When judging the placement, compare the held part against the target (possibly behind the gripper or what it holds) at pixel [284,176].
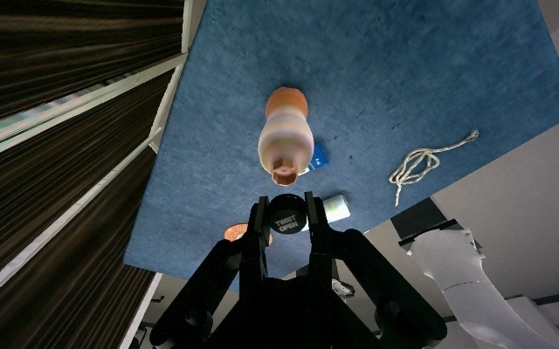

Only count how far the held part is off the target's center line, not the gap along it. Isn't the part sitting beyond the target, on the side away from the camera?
Yes

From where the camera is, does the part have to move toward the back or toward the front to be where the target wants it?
front

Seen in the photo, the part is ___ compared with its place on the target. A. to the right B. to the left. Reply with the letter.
A

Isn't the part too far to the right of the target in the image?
Yes

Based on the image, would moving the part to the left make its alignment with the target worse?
No

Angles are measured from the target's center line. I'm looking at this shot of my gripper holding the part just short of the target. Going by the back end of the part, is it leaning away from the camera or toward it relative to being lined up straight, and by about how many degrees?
Toward the camera, 6.0°

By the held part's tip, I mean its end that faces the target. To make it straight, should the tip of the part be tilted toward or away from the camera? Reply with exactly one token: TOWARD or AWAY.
TOWARD

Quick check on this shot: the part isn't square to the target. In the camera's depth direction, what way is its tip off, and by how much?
Away from the camera, 6.0°
